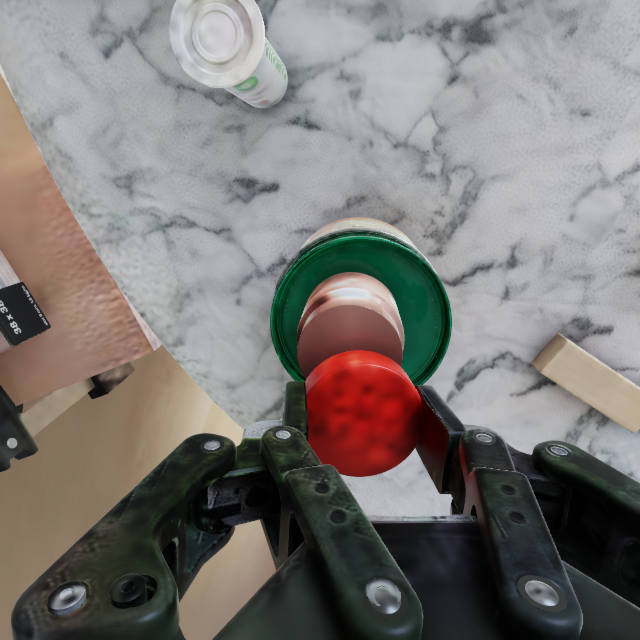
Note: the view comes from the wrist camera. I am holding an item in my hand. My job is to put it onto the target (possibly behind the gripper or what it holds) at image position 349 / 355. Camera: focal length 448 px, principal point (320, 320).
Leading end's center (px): (357, 405)
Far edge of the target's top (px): (348, 402)
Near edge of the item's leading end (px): (357, 349)
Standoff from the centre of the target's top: 0.58 cm
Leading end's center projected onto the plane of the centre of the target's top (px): (357, 397)
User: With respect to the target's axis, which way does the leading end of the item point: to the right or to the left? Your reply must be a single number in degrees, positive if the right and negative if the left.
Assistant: -7
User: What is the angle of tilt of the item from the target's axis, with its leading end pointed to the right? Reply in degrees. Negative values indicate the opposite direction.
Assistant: -7
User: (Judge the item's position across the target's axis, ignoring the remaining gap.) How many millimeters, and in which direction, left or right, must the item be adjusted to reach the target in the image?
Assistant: 3.2 mm, left
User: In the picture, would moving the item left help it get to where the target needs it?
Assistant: Yes
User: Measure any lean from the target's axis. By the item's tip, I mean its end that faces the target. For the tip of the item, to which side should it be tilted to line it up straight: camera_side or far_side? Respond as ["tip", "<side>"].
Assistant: ["tip", "camera_side"]
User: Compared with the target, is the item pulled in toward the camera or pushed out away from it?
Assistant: Pushed out
